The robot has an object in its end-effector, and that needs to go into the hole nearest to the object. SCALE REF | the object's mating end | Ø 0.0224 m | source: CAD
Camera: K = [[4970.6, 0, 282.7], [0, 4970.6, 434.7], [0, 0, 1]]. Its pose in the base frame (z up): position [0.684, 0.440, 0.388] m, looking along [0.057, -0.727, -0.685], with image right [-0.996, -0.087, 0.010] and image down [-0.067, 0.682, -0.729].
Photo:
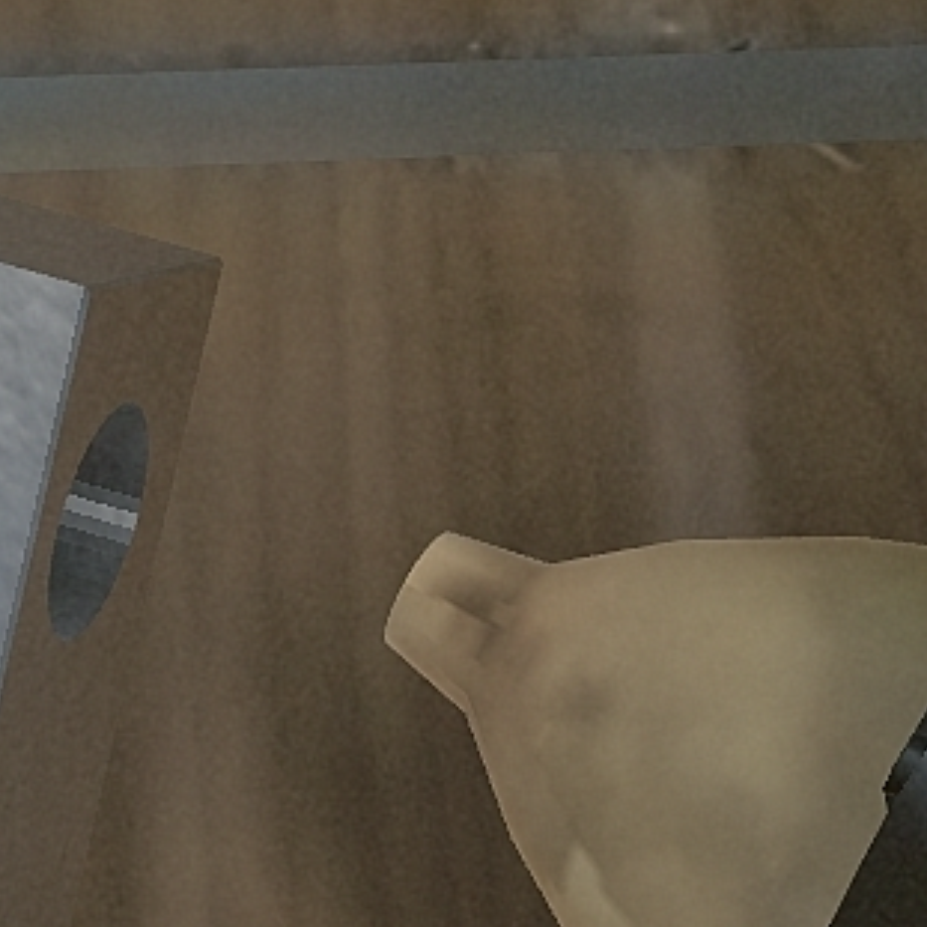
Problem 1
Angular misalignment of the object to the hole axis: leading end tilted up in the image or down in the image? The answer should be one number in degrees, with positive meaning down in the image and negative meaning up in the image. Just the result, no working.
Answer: -13
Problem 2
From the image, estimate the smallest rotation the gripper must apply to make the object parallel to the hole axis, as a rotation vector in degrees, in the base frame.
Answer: [2, 8, 10]
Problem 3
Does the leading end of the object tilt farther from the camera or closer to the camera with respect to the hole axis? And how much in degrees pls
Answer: farther, 1°
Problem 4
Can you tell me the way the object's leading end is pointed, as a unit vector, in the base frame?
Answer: [0.88, -0.46, 0.14]
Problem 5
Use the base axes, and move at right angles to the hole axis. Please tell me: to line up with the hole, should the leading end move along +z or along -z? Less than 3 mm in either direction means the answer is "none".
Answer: none
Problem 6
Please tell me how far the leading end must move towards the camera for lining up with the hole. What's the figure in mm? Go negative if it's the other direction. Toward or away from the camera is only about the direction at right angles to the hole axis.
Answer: 2.5
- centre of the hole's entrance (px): [99, 521]
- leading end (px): [410, 582]
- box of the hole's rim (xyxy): [47, 402, 148, 640]
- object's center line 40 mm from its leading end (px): [779, 793]
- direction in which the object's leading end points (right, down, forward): [-0.83, -0.47, 0.29]
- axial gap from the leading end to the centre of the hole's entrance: 30.2 mm
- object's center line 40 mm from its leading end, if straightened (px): [819, 703]
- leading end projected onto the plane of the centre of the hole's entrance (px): [115, 495]
